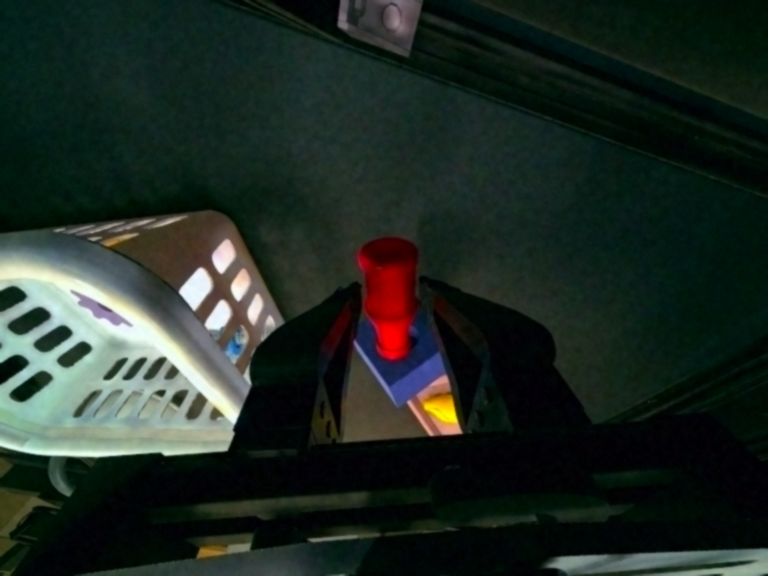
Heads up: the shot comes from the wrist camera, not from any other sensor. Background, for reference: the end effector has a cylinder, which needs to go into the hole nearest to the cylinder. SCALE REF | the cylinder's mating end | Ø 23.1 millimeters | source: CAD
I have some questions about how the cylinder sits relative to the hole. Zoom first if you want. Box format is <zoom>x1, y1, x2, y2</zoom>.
<zoom>270, 210, 490, 430</zoom>
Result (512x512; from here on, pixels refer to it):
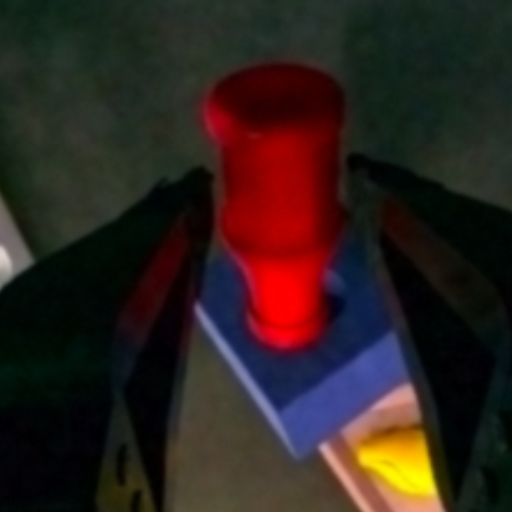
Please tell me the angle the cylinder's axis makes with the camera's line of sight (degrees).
41°
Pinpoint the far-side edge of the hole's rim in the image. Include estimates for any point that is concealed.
(295, 269)
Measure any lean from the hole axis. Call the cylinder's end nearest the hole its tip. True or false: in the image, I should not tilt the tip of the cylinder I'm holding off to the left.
True
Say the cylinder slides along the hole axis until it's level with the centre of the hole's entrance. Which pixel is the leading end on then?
(297, 344)
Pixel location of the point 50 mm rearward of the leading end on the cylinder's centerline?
(280, 182)
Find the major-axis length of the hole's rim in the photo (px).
85 px
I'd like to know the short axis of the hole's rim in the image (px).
63 px
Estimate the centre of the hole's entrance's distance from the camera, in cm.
20.6 cm
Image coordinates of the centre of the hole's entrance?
(305, 297)
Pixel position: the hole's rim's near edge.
(317, 329)
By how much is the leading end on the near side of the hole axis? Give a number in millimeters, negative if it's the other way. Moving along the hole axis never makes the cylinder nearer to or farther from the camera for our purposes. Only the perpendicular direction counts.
17.0
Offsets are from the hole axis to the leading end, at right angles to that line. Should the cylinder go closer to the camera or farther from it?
Farther
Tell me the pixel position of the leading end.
(287, 318)
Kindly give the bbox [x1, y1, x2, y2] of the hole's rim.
[264, 266, 347, 332]
